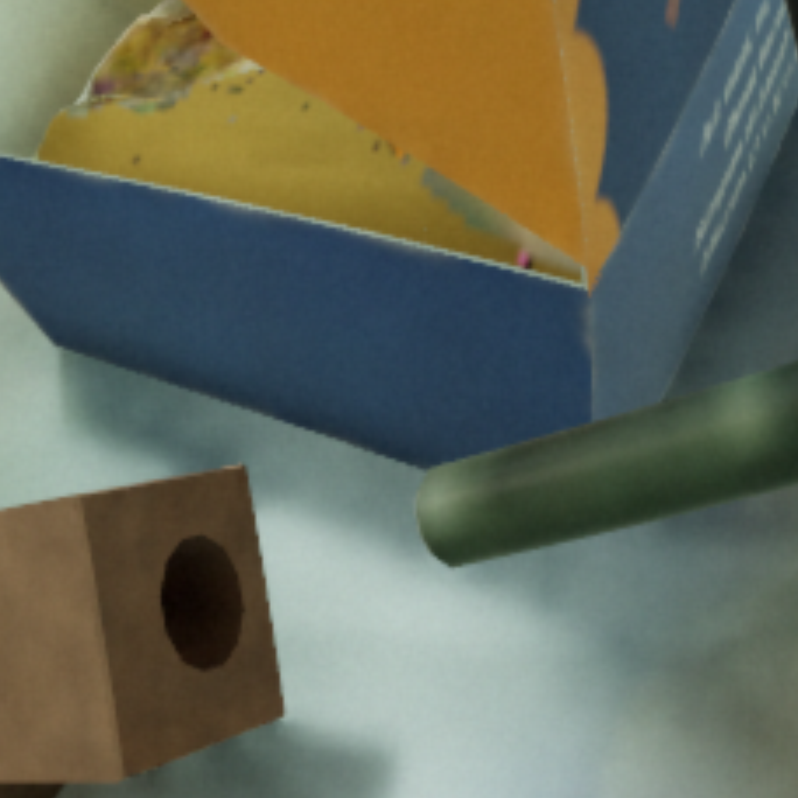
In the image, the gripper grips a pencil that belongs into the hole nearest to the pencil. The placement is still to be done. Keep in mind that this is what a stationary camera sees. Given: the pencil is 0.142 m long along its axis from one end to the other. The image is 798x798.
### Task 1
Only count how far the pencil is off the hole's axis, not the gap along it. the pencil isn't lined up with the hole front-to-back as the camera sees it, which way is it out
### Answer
forward, toward the camera

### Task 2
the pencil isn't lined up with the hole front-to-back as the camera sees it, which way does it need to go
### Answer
back, away from the camera

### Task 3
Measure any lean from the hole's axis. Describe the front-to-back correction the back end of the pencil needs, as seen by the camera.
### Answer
Leaning away from the camera

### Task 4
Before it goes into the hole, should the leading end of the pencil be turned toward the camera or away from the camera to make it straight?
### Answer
toward

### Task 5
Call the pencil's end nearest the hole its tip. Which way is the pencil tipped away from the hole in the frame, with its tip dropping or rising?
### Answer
dropping

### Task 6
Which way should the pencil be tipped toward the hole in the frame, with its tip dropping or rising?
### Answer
rising

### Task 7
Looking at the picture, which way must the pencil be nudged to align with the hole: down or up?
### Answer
Down
